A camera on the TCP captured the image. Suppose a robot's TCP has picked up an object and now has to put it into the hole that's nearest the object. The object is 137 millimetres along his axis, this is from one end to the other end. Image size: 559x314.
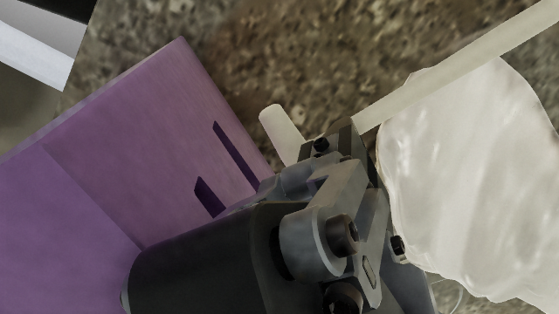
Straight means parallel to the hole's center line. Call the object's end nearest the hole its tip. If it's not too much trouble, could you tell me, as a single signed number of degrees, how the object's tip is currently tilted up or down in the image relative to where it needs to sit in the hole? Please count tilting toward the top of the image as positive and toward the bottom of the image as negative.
-2°

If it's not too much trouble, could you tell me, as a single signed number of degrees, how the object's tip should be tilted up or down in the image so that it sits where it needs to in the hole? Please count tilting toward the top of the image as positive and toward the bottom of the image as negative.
+2°

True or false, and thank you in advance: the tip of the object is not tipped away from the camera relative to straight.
True

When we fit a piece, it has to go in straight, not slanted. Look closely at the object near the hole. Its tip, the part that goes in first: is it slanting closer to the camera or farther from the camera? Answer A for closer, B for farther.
A

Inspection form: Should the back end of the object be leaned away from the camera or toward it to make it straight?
The back end should be leaned 4° toward the camera.

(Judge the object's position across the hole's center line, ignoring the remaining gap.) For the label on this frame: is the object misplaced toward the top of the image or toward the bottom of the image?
Bottom

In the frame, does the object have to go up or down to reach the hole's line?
It has to go up in the frame.

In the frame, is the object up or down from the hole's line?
It's down from the line in the frame.
